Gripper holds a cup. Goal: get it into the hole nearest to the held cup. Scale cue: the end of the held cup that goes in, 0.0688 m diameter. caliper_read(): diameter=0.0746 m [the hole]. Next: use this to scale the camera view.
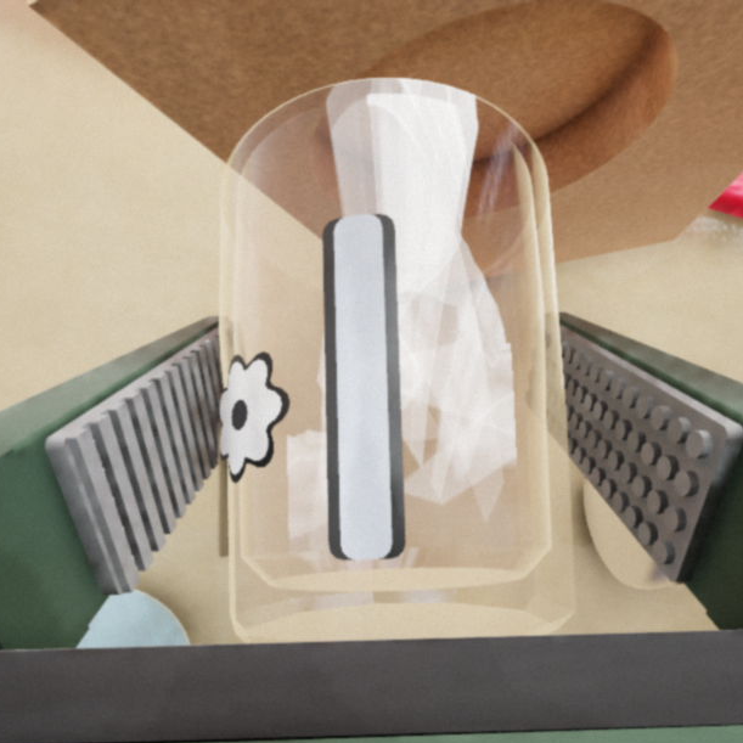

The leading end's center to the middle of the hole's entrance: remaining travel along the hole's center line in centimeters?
1.32 cm
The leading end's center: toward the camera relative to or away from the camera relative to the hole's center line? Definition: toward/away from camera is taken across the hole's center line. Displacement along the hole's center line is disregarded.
toward
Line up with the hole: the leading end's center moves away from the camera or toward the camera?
away
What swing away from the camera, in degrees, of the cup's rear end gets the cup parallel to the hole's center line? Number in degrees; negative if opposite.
16
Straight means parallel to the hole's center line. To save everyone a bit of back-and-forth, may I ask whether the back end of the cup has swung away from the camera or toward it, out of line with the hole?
Toward
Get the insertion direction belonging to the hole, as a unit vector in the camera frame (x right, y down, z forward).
[-0.13, -0.98, -0.12]
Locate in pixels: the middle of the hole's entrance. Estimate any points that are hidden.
(479, 149)
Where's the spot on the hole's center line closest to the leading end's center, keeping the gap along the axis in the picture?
(486, 212)
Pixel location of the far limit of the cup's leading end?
(405, 300)
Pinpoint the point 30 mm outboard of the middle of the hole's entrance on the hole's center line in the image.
(494, 289)
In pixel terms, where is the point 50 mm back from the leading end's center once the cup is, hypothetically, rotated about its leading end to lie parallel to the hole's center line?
(413, 447)
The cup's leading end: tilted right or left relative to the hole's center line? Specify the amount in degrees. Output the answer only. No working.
right, 3°
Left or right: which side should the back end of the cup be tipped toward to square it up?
Right
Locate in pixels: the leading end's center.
(385, 224)
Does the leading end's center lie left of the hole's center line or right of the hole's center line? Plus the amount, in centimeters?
left, 2.23 cm
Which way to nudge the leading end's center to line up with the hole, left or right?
right
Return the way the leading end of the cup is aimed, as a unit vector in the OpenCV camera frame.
[-0.03, -0.99, 0.15]
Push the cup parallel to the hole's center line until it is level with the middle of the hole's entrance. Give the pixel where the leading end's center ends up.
(377, 161)
